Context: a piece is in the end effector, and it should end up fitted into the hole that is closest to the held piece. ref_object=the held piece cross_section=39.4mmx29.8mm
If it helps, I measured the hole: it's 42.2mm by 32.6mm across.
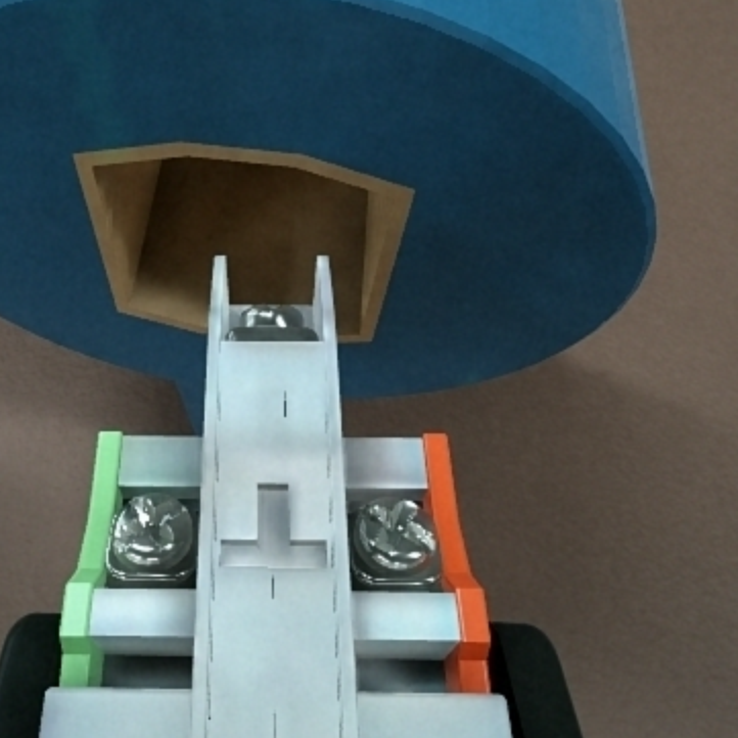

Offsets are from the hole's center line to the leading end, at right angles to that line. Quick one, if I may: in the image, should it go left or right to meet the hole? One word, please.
left

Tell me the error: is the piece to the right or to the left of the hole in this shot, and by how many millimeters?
To the right, 4.4 millimeters

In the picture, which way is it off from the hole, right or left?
right

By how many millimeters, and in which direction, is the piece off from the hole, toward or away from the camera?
8.2 mm toward the camera

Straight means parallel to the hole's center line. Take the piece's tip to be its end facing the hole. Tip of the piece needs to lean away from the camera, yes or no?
No

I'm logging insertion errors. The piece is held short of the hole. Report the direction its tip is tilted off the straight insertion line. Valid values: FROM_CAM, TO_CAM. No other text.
FROM_CAM

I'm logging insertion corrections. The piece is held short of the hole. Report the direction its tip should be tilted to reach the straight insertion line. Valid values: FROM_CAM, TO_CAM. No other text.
TO_CAM

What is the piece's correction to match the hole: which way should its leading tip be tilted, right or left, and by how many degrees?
Right, 6 degrees

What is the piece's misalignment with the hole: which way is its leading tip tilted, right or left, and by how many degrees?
Left, 6 degrees

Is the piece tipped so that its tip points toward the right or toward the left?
Its tip points toward the left.
